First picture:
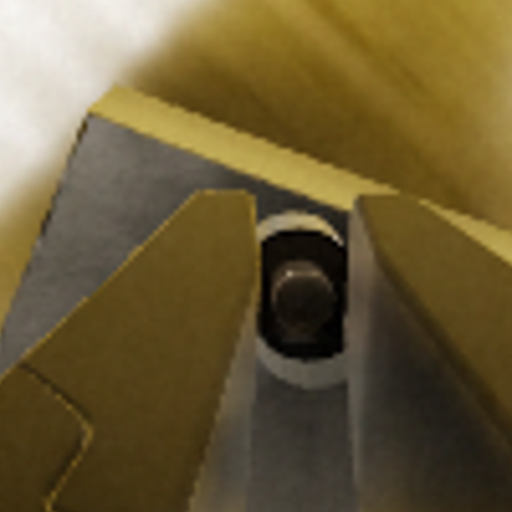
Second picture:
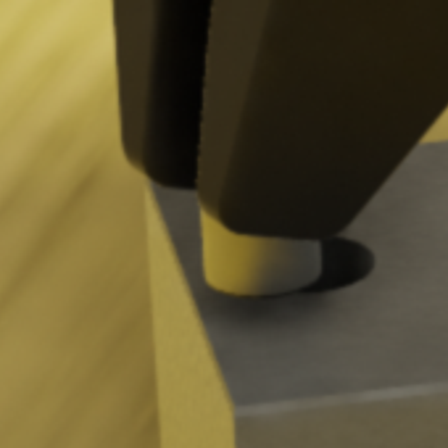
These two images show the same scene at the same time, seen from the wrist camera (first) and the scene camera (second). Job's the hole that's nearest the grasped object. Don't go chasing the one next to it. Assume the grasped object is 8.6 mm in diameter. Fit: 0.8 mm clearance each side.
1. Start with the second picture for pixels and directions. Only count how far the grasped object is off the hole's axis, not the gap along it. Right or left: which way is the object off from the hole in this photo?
It's off to the left.

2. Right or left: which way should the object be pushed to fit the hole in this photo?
It should be pushed to the right.

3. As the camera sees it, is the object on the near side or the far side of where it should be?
the near side

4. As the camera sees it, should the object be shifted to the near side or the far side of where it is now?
the far side

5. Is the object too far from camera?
No
